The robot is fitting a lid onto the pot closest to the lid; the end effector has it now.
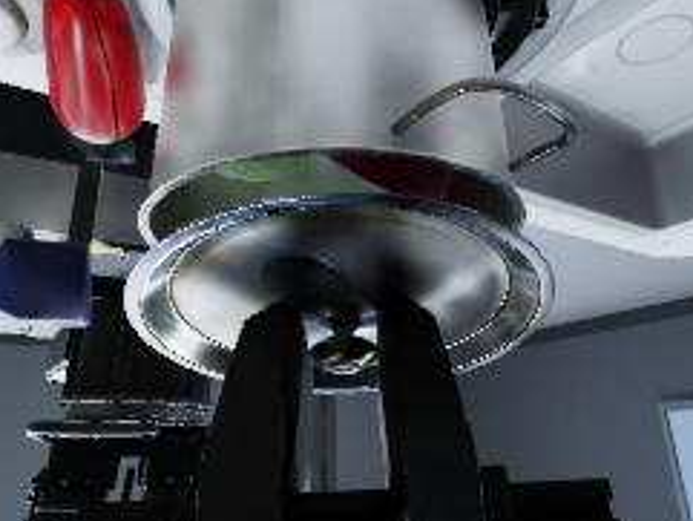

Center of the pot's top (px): (335, 240)
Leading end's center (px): (342, 301)
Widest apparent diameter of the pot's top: 388 px
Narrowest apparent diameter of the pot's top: 137 px
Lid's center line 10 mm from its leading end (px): (343, 340)
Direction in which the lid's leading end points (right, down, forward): [-0.04, -0.81, 0.59]
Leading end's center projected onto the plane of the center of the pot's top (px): (341, 240)

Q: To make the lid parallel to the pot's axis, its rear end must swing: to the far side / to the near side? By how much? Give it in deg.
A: 14° to the far side

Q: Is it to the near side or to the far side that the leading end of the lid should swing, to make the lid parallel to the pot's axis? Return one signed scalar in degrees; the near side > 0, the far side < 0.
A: 14

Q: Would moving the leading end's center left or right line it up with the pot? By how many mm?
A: 1 mm left

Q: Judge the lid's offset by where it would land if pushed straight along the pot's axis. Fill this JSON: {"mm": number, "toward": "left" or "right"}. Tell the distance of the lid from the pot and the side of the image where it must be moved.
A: {"mm": 1, "toward": "left"}
